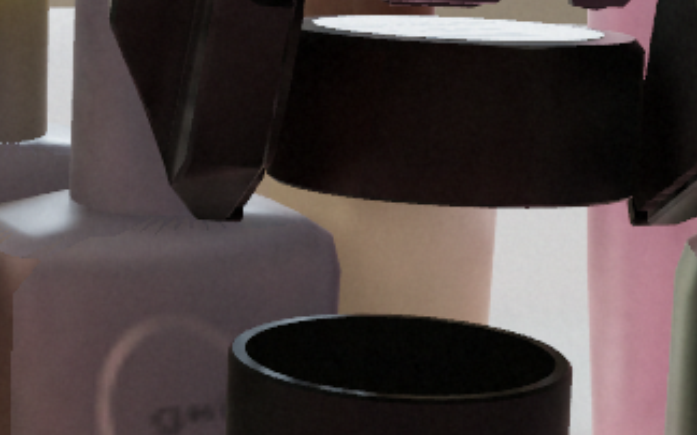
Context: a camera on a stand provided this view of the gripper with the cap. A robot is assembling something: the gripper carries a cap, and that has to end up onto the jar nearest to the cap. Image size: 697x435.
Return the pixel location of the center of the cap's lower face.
[451, 184]
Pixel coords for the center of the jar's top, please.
[400, 353]
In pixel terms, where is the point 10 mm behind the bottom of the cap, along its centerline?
[456, 84]
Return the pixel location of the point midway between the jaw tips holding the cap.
[440, 219]
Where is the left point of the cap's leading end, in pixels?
[265, 175]
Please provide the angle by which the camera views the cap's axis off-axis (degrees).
83
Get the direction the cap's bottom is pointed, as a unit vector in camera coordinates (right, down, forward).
[-0.04, 0.99, 0.15]
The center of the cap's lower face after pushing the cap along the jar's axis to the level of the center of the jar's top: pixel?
[444, 304]
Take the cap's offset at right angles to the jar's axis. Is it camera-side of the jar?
No.
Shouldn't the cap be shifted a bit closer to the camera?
Yes
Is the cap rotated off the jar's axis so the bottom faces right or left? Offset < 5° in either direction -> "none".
none
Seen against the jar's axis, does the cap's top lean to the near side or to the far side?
Far side
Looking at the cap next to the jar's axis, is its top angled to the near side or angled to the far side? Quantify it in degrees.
5° to the far side
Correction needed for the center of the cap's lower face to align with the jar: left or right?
Left
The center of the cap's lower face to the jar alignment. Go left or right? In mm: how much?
4.0 mm left
